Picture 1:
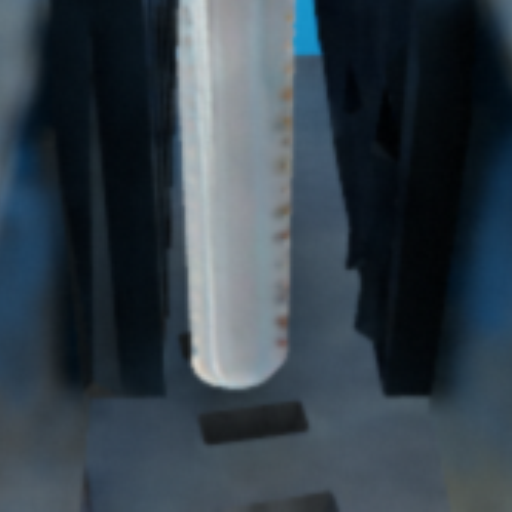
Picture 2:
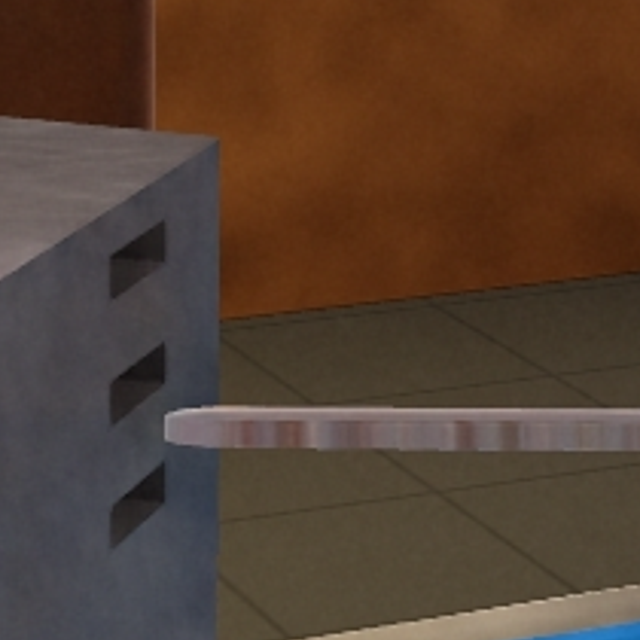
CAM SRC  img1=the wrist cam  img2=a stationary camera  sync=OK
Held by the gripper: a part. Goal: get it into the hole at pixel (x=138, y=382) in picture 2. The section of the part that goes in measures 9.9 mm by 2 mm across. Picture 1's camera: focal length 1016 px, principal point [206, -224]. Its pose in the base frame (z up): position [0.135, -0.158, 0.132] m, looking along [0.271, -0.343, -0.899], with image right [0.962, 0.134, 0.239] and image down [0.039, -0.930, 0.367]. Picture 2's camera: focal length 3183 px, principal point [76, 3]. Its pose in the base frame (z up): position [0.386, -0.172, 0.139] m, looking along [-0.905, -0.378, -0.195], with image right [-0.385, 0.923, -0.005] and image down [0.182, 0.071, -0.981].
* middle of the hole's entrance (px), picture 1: [254, 422]
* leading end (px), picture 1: [236, 380]
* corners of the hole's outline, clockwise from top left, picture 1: [196, 414], [300, 400], [311, 430], [204, 446]
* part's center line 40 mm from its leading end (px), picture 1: [232, 95]
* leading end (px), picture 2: [165, 425]
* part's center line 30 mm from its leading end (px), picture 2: [563, 428]
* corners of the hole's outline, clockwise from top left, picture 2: [110, 382], [165, 340], [165, 383], [110, 427]
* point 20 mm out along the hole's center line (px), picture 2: [392, 414]
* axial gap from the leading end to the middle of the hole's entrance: 2 mm
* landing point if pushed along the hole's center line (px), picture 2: [144, 423]
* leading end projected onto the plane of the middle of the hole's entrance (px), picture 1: [233, 392]
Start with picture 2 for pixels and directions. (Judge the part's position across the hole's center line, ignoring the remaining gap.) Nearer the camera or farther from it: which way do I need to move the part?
Nearer the camera.
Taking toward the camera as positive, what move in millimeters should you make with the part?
2 mm
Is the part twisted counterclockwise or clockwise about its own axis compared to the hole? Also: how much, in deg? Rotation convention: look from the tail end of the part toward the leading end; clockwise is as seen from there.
clockwise, 11 degrees
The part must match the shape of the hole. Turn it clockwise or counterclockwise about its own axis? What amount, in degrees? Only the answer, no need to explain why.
counterclockwise, 11 degrees
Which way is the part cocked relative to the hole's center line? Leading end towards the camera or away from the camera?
towards
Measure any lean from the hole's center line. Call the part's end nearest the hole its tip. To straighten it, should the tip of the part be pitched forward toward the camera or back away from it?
The tip should be pitched back away from the camera.
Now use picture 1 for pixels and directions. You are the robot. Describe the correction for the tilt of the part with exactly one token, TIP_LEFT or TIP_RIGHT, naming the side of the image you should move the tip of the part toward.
TIP_LEFT
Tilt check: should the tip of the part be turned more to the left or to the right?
left
